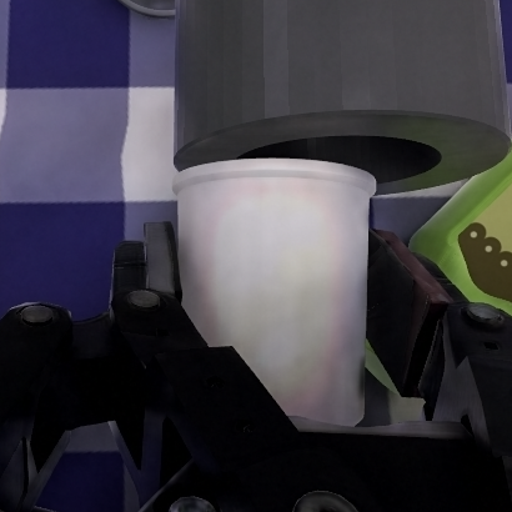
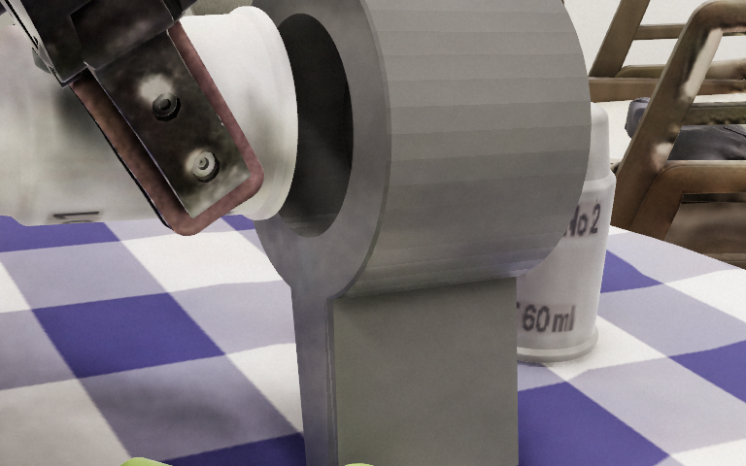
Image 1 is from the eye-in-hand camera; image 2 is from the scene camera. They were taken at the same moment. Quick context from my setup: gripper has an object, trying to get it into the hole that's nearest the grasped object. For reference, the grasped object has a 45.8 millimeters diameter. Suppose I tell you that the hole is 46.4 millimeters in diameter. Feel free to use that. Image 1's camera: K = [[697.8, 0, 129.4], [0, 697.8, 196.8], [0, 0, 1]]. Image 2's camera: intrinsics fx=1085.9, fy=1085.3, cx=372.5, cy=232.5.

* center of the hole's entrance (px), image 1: (332,165)
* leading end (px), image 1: (271,182)
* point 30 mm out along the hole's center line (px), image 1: (336,296)
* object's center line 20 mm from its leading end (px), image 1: (270,268)
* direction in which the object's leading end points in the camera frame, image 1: [0.05, -0.98, 0.19]
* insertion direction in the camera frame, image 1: [0.03, -0.98, 0.21]
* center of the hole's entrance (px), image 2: (300,126)
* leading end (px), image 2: (255,114)
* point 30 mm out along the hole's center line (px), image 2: (161,132)
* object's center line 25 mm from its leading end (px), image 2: (142,120)
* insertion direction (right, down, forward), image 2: [0.87, -0.08, 0.48]
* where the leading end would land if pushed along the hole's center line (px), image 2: (273,113)
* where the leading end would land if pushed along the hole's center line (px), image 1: (270,164)

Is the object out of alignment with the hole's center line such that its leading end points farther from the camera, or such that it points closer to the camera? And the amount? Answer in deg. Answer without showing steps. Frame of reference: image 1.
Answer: 1° closer

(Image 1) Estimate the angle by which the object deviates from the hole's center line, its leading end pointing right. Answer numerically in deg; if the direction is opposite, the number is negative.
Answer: 1

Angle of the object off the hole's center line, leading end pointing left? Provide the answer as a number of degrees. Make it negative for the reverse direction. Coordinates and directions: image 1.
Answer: -1

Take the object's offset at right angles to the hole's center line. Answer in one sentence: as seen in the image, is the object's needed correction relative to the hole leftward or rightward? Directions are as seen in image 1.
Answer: Its needed correction is rightward.

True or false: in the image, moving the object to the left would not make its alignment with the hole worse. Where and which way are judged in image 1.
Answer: False
